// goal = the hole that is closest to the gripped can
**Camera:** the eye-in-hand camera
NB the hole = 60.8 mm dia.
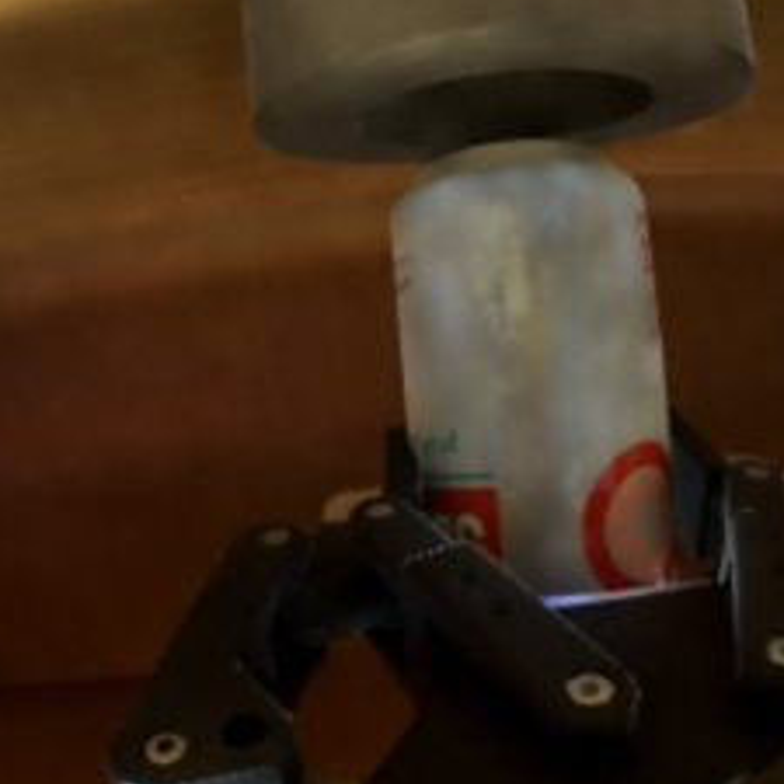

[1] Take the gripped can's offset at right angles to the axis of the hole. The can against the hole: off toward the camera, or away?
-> away
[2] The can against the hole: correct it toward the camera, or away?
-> toward the camera
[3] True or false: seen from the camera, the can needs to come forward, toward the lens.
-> True
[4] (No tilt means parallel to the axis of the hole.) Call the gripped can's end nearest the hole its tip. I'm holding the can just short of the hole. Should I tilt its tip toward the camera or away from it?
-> Toward the camera.
